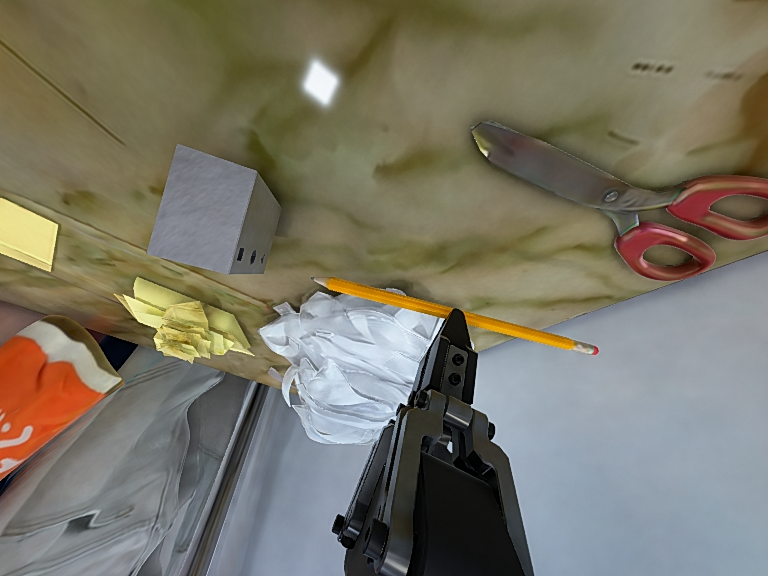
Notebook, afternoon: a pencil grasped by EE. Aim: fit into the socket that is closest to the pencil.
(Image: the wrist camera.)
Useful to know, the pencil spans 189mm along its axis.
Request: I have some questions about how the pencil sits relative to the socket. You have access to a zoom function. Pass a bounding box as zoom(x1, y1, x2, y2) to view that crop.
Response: zoom(240, 200, 380, 340)
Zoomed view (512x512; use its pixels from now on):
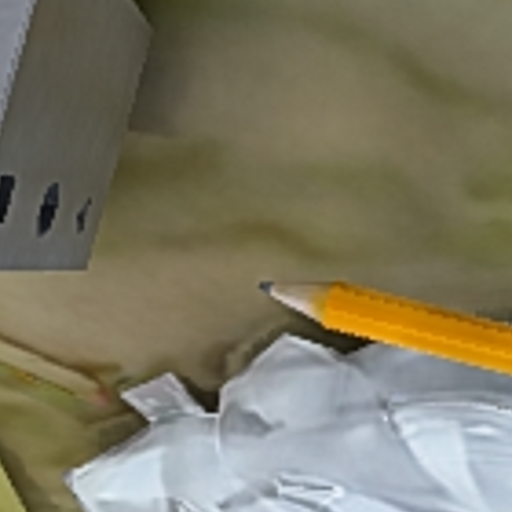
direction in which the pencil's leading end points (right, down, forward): [-0.96, -0.25, -0.10]
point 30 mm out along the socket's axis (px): [247, 263]
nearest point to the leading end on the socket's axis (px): [264, 267]
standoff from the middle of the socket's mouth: 33 mm

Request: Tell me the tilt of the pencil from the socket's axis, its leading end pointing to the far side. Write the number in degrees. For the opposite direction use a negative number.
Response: +7

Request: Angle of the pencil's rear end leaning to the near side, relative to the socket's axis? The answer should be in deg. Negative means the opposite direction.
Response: +7
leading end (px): [259, 285]
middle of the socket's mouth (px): [48, 209]
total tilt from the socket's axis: 8°
